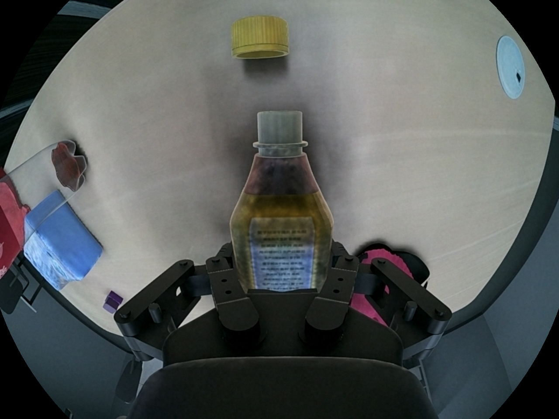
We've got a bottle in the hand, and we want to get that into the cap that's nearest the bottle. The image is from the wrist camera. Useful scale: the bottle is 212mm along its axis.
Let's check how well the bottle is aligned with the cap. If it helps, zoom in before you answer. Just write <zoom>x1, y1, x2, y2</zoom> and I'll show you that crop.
<zoom>170, 0, 430, 260</zoom>
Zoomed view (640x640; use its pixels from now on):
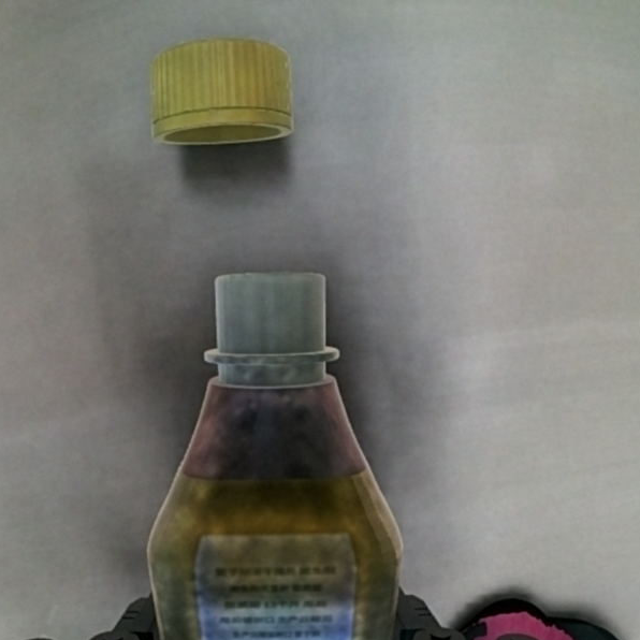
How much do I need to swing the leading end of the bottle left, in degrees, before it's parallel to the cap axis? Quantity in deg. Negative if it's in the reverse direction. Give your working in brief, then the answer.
Leading end at x=269, y=275
50 mm back along its center line: x=273, y=475
If it were straight, that would be at x=274, y=461
The difference has a component of 2.4 px left
At about 3.78 px/mm, that's 2.4 / 3.78 = 0.6 mm
Its back end leans asin(0.6 / 50) = 1° that way, so its leading end points right
So: +1
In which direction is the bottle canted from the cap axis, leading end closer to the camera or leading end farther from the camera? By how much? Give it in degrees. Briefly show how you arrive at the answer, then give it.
Leading end at x=269, y=275
50 mm back along its center line: x=273, y=475
If it were straight, that would be at x=274, y=461
The difference has a component of 17.1 px closer to the camera
At about 1.85 px/mm, that's 17.1 / 1.85 = 9.2 mm
Its back end leans asin(9.2 / 50) = 11° that way, so its leading end points farther from the camera
So: 11° farther
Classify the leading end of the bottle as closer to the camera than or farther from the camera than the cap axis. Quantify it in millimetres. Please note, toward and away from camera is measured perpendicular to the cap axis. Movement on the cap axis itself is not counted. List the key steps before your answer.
Leading end at x=269, y=275, cap at x=222, y=134
Gap along the axis ≈ 34.2 mm
Pushed straight in, it lands at x=265, y=134
Its miss has a component of 1.4 px farther from the camera
Scale that way ≈ 0.65 px/mm
Offset = 1.4 / 0.65 = 2.2 mm
So: 2.2 mm farther
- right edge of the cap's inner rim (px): x=282, y=132
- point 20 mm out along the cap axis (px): x=226, y=218
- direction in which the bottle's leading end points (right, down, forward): [-0.02, -0.91, -0.41]
